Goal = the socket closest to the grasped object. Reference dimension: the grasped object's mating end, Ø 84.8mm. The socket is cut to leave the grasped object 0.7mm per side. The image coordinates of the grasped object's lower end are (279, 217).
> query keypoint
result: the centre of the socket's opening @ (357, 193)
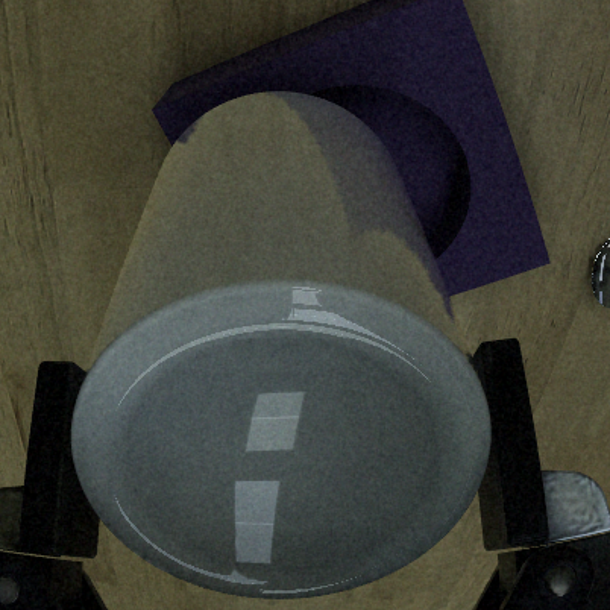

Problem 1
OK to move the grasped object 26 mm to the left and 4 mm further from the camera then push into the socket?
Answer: No. That move goes the wrong way. Swing the grasped object's tail end 6° to the left and 14° further from the camera, pivoting on its leading end. Shift the grasped object 26 mm to the right and 4 mm further from the camera. Then slide it straight in.
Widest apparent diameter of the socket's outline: 226 px
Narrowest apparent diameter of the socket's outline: 199 px
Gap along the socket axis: 32 mm
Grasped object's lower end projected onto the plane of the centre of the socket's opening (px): (290, 173)
